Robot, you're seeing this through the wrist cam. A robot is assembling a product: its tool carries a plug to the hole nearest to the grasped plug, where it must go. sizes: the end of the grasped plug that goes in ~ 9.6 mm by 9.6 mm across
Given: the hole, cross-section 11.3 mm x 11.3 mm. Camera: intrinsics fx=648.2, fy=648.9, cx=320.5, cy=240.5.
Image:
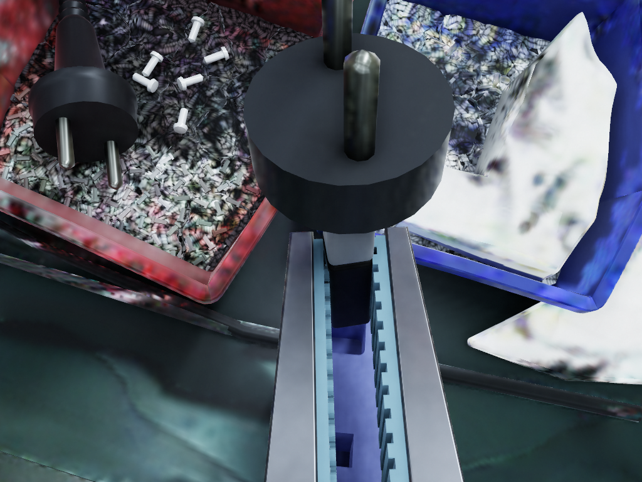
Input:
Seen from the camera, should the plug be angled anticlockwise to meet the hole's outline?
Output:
No
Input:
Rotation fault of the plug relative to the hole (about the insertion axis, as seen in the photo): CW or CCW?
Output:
CCW
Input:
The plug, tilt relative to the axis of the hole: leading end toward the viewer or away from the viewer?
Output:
away
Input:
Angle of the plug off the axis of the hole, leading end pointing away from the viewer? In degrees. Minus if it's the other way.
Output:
+4
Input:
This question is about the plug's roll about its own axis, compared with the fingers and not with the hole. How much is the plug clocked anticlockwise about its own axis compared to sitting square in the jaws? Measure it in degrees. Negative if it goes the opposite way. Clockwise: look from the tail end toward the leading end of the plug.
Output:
+7
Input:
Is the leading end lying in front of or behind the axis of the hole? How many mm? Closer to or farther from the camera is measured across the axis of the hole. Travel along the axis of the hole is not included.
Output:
3 mm in front
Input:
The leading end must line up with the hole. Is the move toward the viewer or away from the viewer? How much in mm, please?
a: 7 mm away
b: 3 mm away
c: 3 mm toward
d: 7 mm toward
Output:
b
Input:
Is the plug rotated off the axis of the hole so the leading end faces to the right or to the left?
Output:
right
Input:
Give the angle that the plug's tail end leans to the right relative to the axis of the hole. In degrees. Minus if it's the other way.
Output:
-4
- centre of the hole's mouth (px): (344, 334)
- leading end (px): (347, 309)
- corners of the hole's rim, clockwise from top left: (324, 313), (366, 317), (364, 355), (320, 351)
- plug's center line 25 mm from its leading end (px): (347, 254)
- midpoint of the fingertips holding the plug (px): (349, 273)
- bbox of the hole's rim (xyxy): [320, 313, 366, 355]
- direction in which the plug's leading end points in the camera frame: [0.03, 0.55, 0.83]
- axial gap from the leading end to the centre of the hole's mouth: 17 mm
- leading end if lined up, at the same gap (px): (349, 299)
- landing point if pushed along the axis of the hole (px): (342, 344)
